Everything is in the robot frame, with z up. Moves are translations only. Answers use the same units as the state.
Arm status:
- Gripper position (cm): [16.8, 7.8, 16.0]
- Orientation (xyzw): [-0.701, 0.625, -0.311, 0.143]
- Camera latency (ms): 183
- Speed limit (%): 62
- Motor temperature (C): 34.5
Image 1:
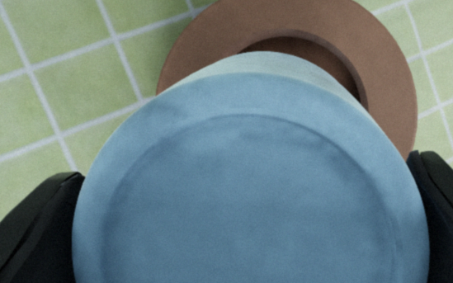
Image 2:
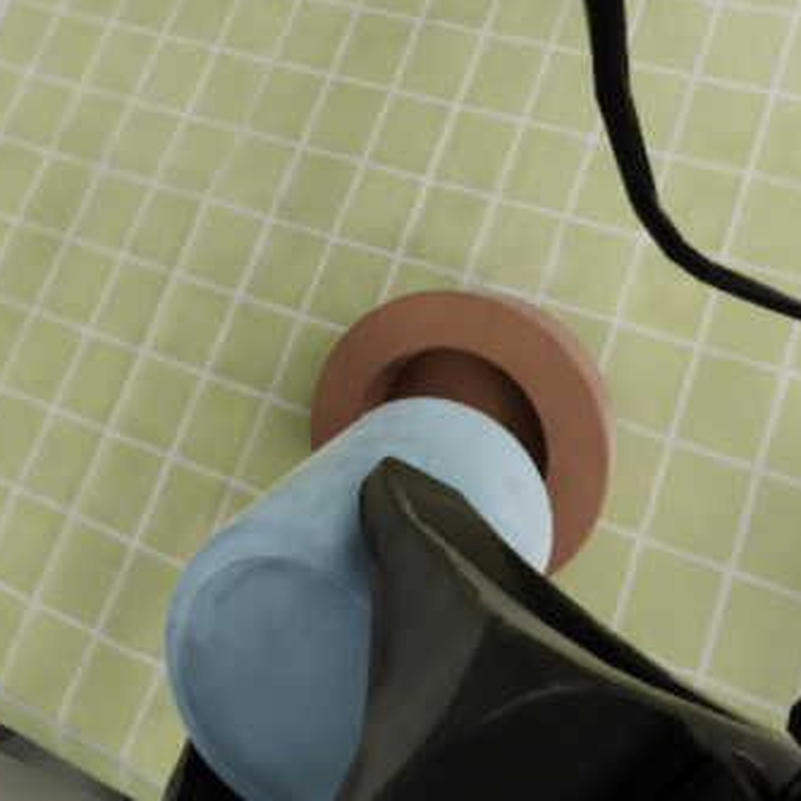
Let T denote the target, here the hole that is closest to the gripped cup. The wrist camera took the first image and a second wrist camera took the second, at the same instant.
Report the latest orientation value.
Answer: [-0.701, 0.625, -0.311, 0.143]
